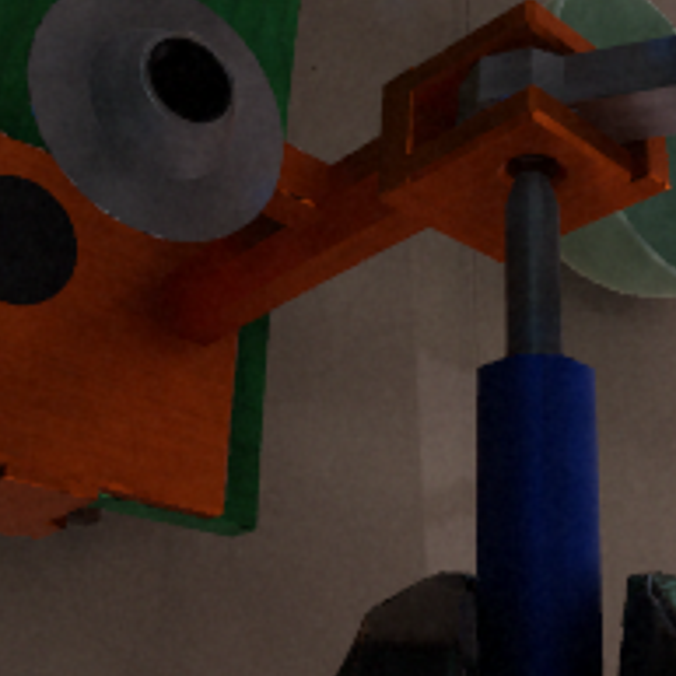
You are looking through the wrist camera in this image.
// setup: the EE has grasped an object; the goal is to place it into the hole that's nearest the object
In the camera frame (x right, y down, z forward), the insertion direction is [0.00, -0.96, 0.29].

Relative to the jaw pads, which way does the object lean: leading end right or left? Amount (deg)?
0 degrees
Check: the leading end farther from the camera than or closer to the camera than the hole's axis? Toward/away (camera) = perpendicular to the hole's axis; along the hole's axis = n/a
closer
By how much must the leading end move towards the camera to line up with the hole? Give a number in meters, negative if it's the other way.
-0.005
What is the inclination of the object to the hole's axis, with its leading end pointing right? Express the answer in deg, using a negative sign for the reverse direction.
0
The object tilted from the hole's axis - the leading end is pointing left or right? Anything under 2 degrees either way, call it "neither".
neither
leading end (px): [531, 177]
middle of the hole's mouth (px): [532, 172]
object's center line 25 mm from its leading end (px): [534, 381]
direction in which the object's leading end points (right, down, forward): [0.00, -0.96, 0.29]
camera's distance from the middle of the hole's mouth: 12.8 cm
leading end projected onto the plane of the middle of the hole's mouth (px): [530, 150]
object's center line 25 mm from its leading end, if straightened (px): [534, 380]
